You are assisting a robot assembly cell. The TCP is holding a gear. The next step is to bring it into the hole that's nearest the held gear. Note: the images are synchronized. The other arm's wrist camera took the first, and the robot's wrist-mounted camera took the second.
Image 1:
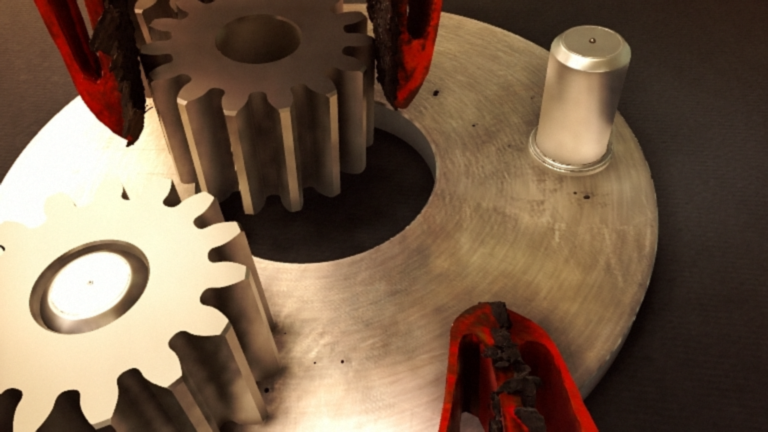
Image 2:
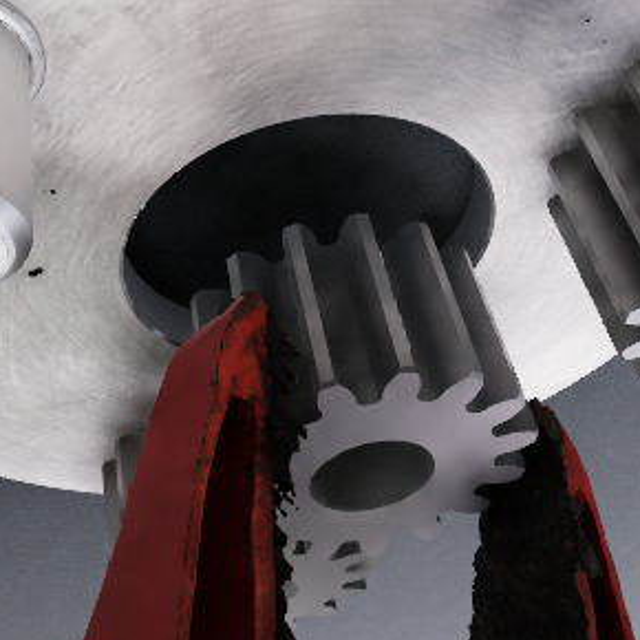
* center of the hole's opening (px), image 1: (316, 168)
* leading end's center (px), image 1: (273, 140)
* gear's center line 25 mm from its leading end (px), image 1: (259, 39)
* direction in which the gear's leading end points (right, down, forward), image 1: [-0.03, 0.65, 0.76]
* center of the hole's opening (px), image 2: (313, 256)
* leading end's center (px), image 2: (334, 321)
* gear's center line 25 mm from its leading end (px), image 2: (372, 475)
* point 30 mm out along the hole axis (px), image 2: (364, 453)
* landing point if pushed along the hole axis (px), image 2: (327, 297)
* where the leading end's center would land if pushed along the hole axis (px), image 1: (276, 156)
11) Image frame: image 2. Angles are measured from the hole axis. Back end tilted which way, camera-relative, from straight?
Toward the camera.
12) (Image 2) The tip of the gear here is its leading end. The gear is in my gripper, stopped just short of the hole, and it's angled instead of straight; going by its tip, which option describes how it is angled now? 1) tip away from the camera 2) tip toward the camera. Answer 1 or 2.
1
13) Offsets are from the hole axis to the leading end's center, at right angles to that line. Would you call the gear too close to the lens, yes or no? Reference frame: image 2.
No
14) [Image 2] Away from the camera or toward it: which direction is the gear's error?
Away from the camera.
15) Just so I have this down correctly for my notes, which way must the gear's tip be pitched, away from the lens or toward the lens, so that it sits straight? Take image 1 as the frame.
Toward
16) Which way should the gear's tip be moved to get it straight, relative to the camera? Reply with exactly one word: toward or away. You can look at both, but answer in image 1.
toward
